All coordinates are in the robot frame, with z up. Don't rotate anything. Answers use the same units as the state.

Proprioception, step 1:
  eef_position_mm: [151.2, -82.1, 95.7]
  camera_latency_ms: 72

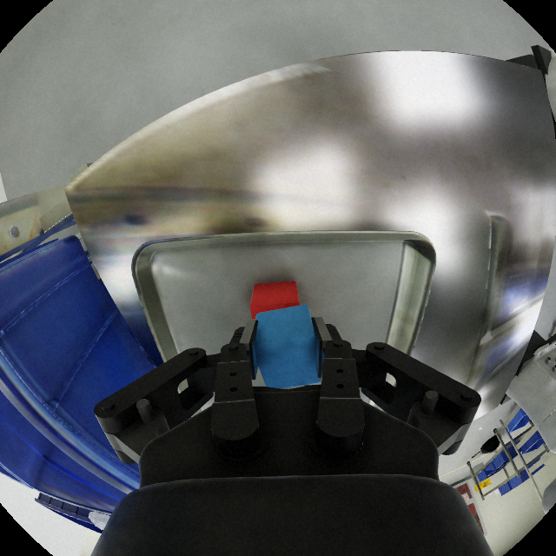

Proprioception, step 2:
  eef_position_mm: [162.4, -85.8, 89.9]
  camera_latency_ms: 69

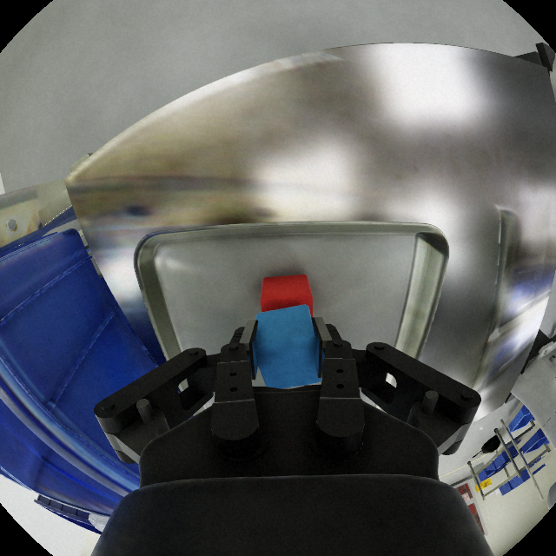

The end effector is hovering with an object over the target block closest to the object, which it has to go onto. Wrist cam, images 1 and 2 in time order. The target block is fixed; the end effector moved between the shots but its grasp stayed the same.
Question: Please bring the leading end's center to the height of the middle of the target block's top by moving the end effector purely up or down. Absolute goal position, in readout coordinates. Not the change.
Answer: [162.4, -85.8, 79.8]
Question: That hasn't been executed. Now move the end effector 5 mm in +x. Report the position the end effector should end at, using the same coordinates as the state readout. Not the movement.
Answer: [167.4, -85.8, 89.9]
